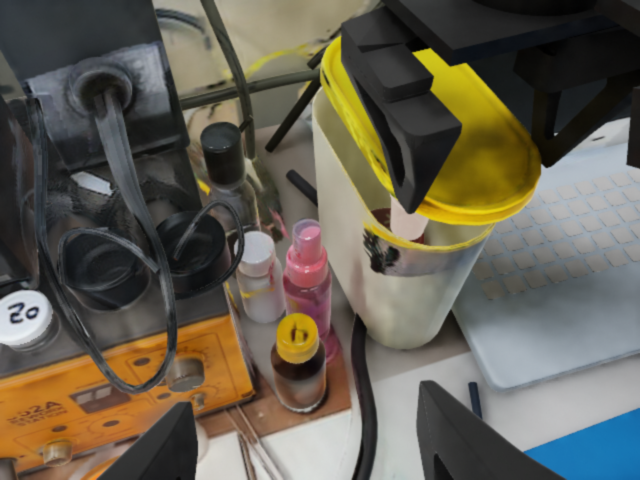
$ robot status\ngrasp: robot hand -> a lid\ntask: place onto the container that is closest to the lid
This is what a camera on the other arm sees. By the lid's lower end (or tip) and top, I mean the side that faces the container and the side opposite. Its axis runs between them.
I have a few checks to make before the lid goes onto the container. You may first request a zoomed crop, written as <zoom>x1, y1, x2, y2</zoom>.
<zoom>230, 0, 620, 390</zoom>
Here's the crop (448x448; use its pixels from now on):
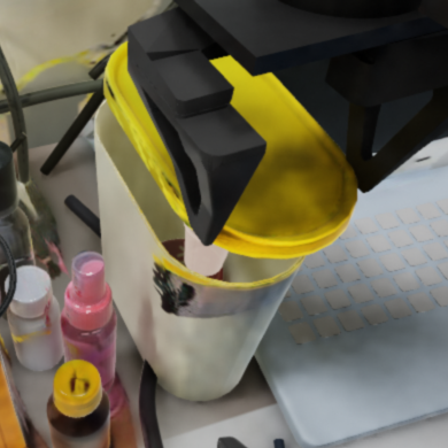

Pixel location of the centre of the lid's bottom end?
[217, 134]

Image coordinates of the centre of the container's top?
[195, 169]

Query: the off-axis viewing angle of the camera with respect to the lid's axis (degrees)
50

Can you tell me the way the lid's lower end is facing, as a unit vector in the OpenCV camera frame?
[-0.02, 0.58, 0.82]

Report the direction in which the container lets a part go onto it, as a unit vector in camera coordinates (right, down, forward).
[0.00, 0.59, 0.81]

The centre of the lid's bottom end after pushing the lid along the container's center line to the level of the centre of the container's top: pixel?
[210, 169]

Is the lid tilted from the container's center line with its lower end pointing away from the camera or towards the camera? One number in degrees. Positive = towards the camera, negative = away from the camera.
0

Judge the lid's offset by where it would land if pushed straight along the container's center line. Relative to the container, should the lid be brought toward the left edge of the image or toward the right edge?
It should be brought toward the left edge.

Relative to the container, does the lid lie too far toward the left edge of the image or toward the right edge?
It lies too far toward the right edge.
